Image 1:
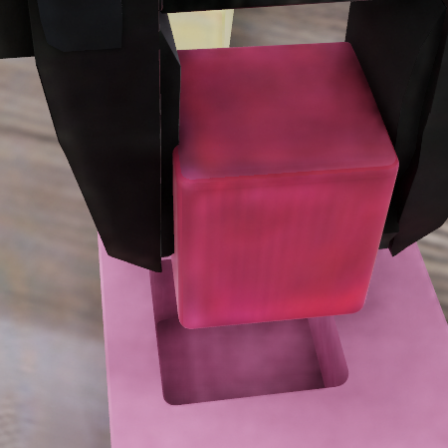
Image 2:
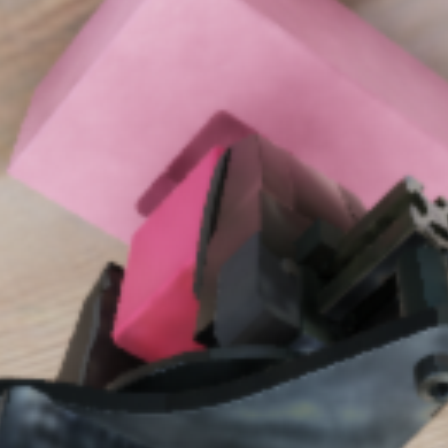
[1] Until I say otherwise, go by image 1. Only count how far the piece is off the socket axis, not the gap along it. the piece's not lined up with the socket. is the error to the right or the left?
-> to the right
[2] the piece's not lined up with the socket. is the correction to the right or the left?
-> to the left
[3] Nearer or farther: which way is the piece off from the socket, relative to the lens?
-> Farther
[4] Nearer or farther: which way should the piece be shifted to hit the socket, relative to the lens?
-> Nearer
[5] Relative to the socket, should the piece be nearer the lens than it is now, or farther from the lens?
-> Nearer
